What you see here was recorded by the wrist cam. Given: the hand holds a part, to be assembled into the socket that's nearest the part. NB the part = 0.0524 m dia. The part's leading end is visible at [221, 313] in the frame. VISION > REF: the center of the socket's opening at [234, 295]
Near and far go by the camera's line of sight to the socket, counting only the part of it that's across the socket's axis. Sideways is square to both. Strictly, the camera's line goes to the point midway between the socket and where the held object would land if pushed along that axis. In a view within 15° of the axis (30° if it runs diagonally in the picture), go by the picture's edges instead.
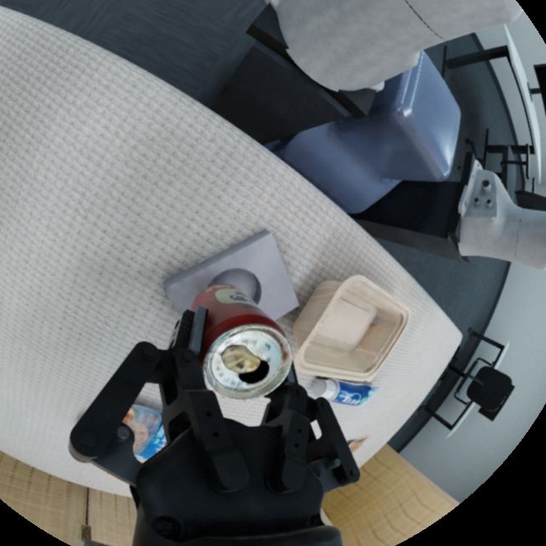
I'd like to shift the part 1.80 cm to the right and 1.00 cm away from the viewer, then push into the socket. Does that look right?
No. Swing the part's back end 10.1 degrees away from the viewer, pivoting on its leading end. Then make that move, and slide it straight in.
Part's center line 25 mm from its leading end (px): [227, 324]
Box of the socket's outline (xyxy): [205, 268, 261, 320]
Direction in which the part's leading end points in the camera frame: [-0.21, 0.01, 0.98]
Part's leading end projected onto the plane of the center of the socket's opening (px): [213, 297]
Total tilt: 10.2 degrees
